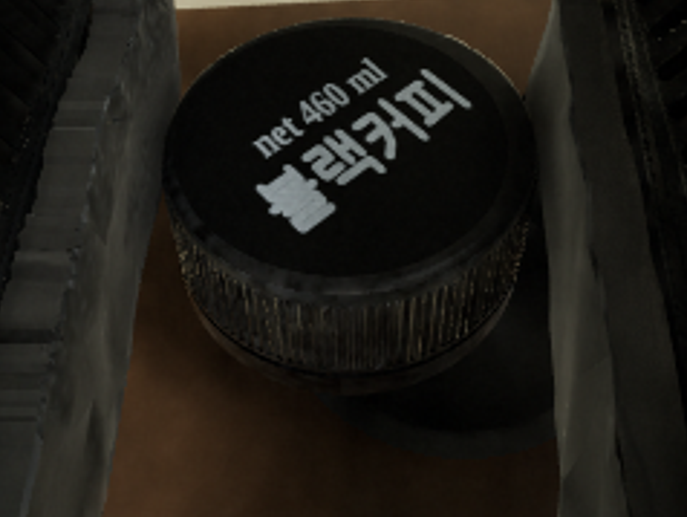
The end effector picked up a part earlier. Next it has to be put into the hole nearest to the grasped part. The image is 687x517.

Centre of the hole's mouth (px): (456, 274)
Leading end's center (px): (351, 244)
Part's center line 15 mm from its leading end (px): (352, 162)
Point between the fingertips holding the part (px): (353, 0)
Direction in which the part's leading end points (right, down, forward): [-0.01, 0.68, 0.73]
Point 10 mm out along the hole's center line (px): (466, 231)
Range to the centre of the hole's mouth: 12.5 cm
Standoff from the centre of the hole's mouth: 7.2 mm
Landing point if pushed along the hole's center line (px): (349, 274)

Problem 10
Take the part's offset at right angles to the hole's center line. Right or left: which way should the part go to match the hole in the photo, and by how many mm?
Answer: Right, 13.2 mm

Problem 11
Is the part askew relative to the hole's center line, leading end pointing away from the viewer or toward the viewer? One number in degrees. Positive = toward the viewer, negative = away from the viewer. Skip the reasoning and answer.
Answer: 4

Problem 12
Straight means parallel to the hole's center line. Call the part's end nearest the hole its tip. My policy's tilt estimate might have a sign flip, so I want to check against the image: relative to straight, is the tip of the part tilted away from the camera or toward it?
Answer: The tip is tilted toward the camera.

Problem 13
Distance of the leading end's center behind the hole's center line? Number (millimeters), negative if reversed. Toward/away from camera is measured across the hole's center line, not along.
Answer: -2.5

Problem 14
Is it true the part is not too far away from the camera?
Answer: Yes
